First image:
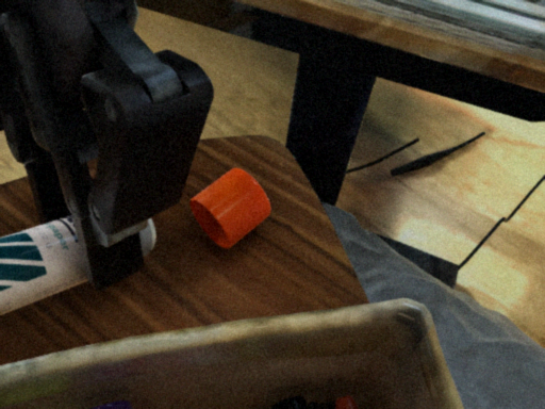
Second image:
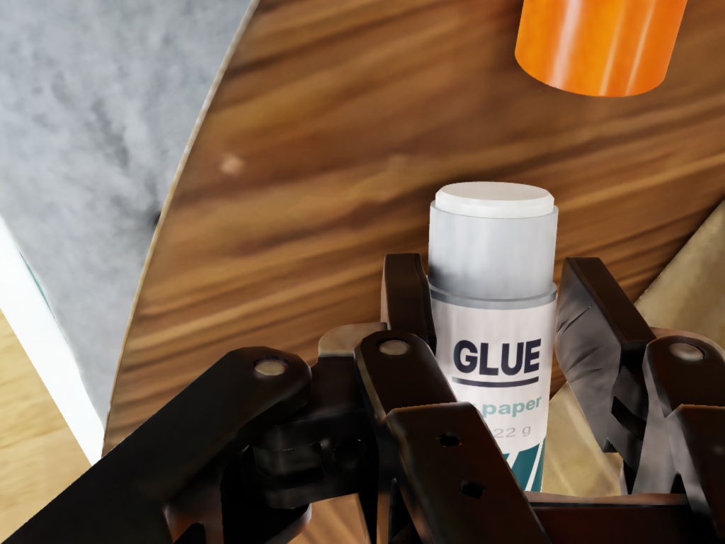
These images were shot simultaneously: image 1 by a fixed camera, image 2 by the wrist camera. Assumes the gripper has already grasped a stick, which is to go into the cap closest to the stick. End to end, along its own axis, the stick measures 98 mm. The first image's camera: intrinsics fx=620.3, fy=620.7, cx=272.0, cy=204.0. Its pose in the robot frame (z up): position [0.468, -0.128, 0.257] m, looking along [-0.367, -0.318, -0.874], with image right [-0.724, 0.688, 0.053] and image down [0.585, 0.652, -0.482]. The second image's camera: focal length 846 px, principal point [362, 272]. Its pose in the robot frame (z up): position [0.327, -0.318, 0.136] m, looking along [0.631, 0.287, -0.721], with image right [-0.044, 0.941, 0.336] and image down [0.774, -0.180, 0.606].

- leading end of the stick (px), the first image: [142, 226]
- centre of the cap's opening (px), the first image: [209, 224]
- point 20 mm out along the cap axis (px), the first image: [173, 252]
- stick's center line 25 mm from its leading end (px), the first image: [89, 244]
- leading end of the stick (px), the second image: [494, 189]
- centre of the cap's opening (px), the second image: [589, 62]
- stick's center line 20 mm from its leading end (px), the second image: [489, 289]
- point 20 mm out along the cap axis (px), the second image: [567, 156]
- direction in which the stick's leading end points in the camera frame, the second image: [0.01, -0.96, -0.27]
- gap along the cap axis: 22.7 mm
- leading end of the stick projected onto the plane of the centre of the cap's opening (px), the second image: [513, 80]
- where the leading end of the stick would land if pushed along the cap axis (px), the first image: [183, 195]
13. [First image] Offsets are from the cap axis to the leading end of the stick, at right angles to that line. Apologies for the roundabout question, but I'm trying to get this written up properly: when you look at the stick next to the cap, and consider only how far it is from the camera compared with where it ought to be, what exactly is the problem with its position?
It's too far from the camera
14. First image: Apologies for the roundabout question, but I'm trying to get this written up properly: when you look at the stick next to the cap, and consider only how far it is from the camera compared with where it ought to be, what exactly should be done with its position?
Move it closer to the camera
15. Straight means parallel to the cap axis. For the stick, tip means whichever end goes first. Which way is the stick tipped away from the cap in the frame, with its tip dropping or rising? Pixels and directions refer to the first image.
dropping
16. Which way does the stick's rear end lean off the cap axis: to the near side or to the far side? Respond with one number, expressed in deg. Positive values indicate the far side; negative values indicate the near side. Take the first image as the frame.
-19
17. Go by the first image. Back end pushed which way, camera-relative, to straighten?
Away from the camera.
